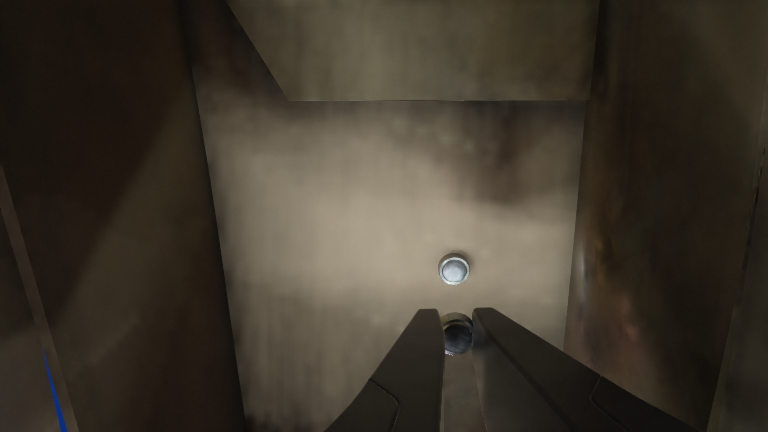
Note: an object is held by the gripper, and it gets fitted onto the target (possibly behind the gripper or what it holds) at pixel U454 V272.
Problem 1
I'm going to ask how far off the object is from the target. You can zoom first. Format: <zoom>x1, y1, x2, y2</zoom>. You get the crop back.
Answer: <zoom>390, 210, 550, 370</zoom>
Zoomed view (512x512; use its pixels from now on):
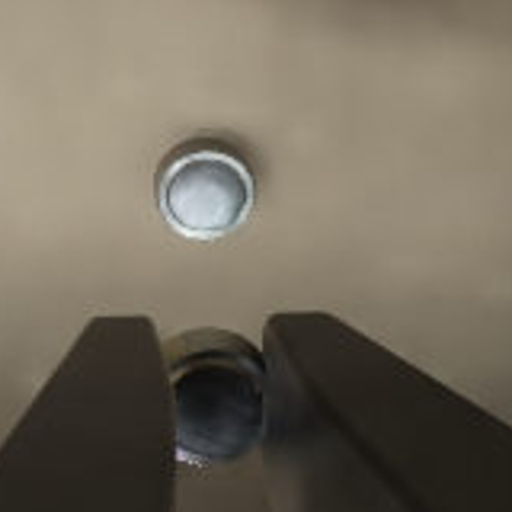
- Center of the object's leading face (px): (205, 385)
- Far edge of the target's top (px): (216, 242)
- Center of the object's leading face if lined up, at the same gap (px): (258, 419)

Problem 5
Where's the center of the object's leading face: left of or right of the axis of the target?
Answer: Left

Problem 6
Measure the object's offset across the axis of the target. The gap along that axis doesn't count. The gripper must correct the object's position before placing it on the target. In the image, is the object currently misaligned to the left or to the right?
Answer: To the left
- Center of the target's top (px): (207, 198)
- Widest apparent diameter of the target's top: 100 px
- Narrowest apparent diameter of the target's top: 90 px
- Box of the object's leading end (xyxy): [138, 324, 271, 445]

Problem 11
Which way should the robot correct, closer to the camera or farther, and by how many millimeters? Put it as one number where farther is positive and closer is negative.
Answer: +3 mm

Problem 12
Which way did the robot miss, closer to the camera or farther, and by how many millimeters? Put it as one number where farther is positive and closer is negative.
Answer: -3 mm
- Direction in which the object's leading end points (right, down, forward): [0.01, -0.26, 0.97]

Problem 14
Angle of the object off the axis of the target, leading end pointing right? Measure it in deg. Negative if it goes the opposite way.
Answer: -2
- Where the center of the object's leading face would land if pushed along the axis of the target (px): (165, 171)
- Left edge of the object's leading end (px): (139, 398)
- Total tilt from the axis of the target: 4 deg
